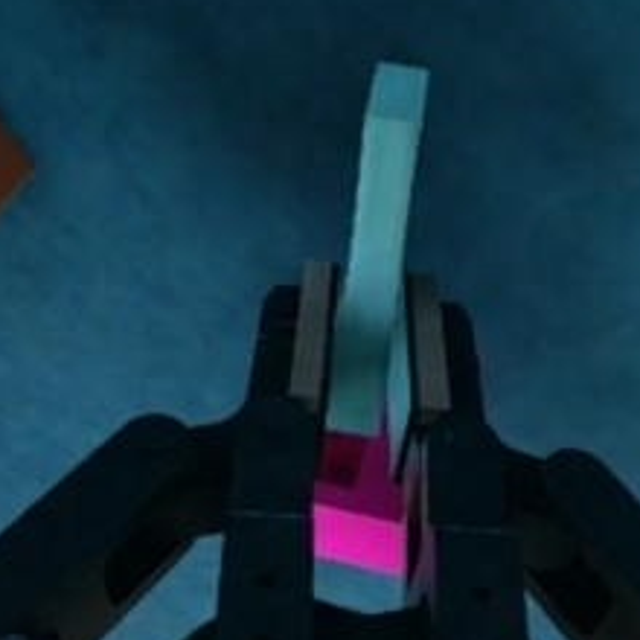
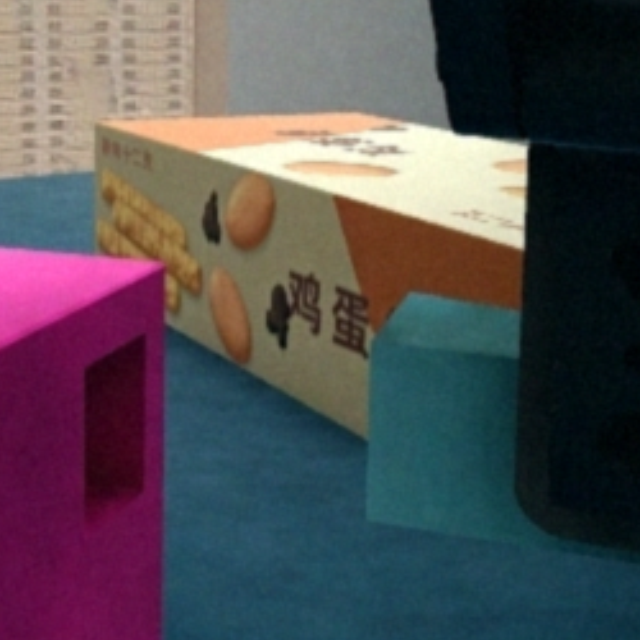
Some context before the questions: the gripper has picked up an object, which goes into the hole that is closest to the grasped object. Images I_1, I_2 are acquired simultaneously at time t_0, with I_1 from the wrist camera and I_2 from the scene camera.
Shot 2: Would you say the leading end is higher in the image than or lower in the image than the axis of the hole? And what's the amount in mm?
7.1 mm higher
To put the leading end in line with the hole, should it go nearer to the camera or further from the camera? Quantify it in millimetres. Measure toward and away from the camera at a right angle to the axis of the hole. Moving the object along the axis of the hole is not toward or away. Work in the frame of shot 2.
6.5 mm further
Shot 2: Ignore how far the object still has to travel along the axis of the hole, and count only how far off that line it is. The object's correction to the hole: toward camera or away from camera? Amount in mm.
Away from camera, 6.5 mm.
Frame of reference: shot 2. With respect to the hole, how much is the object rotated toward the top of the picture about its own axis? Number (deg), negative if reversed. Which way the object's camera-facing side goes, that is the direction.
-5
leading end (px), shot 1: [346, 398]
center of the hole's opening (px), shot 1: [329, 451]
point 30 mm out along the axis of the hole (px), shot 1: [337, 373]
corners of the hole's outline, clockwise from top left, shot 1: [307, 414], [370, 429], [353, 489], [286, 473]
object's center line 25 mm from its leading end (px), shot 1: [356, 316]
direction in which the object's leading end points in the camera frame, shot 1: [-0.14, 0.76, 0.63]
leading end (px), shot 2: [388, 402]
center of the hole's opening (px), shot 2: [115, 432]
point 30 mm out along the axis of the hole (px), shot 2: [372, 468]
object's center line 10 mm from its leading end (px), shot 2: [487, 416]
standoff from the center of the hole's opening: 32.4 mm
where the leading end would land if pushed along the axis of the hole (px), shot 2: [101, 367]
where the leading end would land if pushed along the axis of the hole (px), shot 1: [336, 481]
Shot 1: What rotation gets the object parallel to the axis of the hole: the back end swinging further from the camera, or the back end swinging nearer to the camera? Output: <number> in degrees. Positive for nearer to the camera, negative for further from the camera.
+1
